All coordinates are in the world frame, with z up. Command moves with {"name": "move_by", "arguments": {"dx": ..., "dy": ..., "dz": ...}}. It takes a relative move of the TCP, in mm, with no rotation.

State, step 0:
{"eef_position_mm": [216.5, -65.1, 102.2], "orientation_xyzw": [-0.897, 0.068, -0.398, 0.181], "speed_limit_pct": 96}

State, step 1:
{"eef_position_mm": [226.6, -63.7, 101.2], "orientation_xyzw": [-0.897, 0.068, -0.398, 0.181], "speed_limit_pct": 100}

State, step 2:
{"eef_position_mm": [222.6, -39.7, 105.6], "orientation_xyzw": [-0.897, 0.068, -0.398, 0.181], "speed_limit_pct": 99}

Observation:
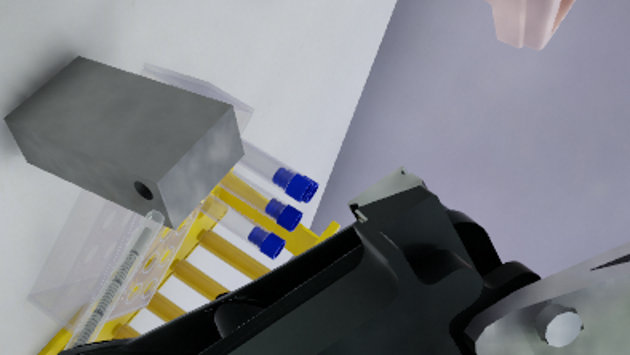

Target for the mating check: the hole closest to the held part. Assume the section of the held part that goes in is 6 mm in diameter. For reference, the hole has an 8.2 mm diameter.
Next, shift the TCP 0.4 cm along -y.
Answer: {"name": "move_by", "arguments": {"dx": 0.0, "dy": -4.0, "dz": 0.0}}
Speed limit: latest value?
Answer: 99%
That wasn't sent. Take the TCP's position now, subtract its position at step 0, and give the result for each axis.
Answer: [6.1, 25.4, 3.4]
